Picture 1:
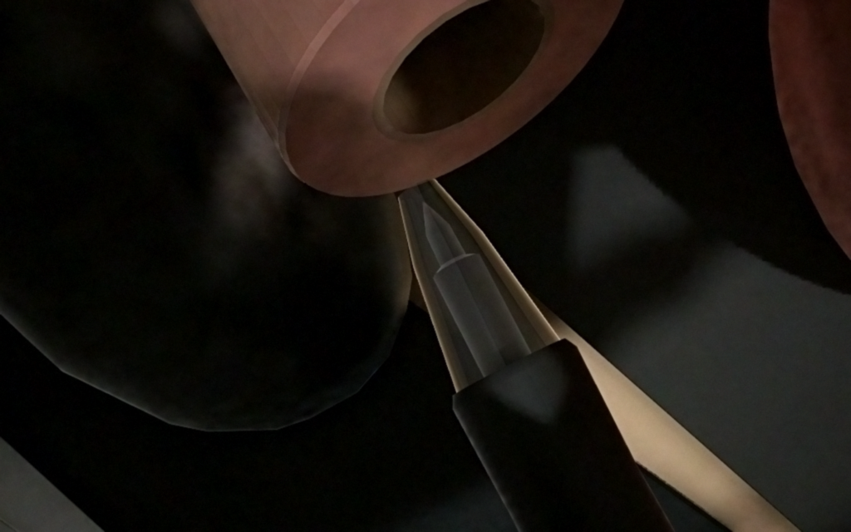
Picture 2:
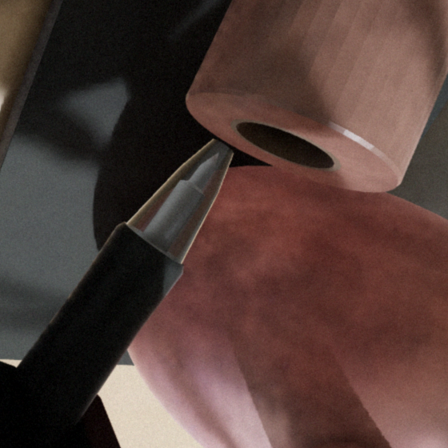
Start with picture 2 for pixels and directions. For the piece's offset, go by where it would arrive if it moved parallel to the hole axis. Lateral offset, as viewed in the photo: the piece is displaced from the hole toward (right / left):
Left
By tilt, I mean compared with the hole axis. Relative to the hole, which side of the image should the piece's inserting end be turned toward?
Left
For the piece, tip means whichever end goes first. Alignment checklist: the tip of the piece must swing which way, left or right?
left
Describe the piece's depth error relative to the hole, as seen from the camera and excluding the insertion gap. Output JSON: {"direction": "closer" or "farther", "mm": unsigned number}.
{"direction": "closer", "mm": 5.4}
